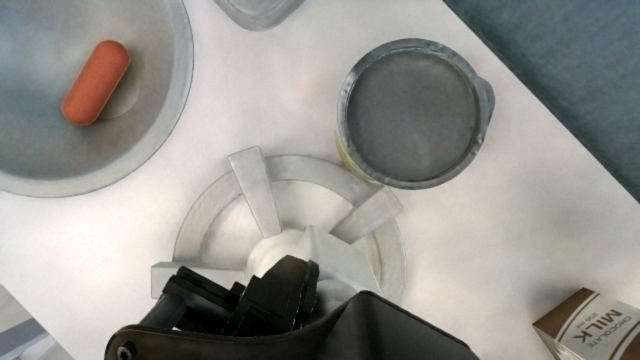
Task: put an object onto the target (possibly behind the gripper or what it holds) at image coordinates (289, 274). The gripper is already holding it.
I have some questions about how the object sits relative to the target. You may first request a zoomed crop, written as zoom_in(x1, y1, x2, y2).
zoom_in(230, 150, 430, 350)
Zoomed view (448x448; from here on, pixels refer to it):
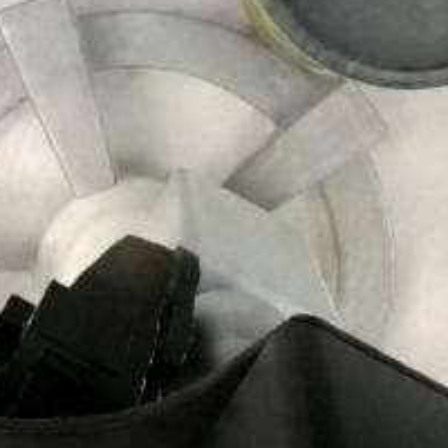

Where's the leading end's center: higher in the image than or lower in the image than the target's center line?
Higher

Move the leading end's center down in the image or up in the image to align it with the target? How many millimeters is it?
7 mm down

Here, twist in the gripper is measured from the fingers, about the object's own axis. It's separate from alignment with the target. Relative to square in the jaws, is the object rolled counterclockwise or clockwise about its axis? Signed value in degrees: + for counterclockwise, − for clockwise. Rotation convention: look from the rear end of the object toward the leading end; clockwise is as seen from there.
0

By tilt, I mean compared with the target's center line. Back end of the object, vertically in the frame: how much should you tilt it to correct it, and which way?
4°, up

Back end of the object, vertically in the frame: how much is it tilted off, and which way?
4°, down

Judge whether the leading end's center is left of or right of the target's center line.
Right

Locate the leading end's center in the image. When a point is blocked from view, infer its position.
(207, 263)

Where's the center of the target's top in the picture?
(132, 278)

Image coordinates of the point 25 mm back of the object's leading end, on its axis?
(214, 302)

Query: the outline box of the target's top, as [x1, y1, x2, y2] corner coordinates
[59, 204, 205, 351]

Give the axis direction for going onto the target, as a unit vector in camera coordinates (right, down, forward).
[-0.02, 0.01, 1.00]

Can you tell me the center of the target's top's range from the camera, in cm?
21.1 cm

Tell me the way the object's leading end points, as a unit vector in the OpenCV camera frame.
[-0.05, -0.06, 1.00]

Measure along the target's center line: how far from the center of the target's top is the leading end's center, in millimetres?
Can't tell exactly from nearly end-on: roughly 3 to 25 mm. A side view would help.

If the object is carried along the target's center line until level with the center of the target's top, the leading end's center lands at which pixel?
(206, 248)
